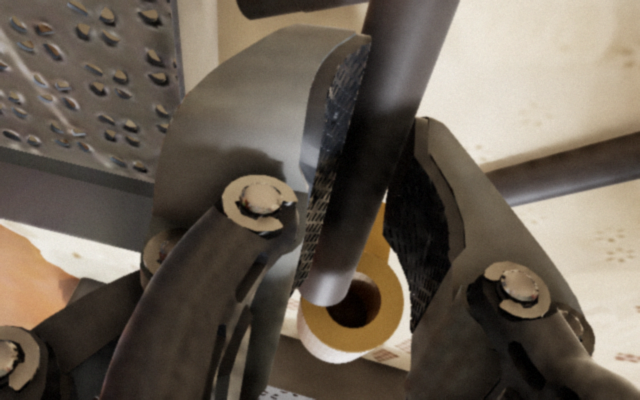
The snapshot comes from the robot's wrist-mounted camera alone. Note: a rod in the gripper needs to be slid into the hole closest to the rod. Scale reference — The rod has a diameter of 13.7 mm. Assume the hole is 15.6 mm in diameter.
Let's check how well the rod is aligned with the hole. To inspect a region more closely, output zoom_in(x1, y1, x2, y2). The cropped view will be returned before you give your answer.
zoom_in(190, 150, 440, 400)
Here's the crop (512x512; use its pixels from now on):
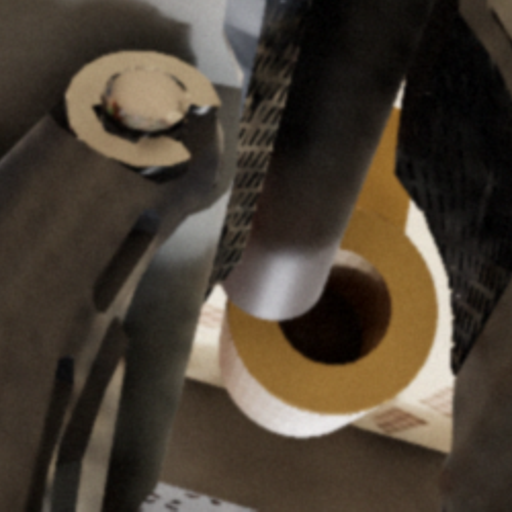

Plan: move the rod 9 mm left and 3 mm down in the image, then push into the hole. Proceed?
No. That move goes the wrong way. Tilt the rod's back end 7° left and 22° down in the image, pivoting on its leading end. Shift the rod 9 mm right and 3 mm down in the image. Then push it straight in.
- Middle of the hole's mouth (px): [333, 306]
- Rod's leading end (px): [270, 275]
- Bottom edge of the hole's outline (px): [334, 365]
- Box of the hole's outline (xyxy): [275, 248, 391, 365]
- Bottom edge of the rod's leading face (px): [274, 322]
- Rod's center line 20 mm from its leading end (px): [300, 181]

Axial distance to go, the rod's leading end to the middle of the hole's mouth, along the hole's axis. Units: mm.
Can't tell exactly from nearly end-on: roughly 0 to 11 mm. A look from the side would settle it.
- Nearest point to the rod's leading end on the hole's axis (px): [340, 296]
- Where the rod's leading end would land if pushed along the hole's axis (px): [266, 286]
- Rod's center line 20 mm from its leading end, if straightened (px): [281, 243]
